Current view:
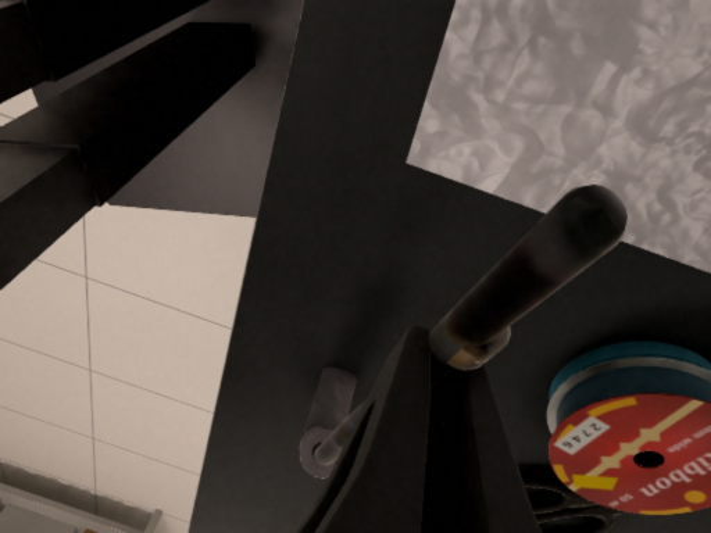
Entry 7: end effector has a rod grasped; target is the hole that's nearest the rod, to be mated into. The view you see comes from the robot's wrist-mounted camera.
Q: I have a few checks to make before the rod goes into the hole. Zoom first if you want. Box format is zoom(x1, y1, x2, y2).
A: zoom(270, 370, 410, 510)
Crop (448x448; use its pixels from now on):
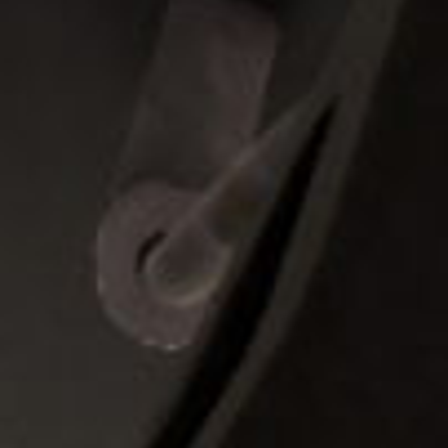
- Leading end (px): [172, 277]
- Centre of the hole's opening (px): [172, 266]
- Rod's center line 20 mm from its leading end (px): [207, 245]
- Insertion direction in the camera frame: [-0.10, 0.26, 0.96]
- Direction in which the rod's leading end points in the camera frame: [-0.23, 0.47, 0.85]
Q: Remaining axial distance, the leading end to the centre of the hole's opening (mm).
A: Can't tell exactly from nearly end-on: roughly 0 to 19 mm. A look from the side would help.
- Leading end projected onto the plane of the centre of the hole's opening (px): [169, 271]
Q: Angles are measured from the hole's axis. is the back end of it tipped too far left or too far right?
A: right
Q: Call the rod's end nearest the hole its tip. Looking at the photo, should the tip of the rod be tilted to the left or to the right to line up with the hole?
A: To the right.
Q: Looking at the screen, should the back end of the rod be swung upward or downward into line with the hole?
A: downward
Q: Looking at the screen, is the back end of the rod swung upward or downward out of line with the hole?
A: upward
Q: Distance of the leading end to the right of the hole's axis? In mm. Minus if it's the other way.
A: -0.4
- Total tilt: 15.4°
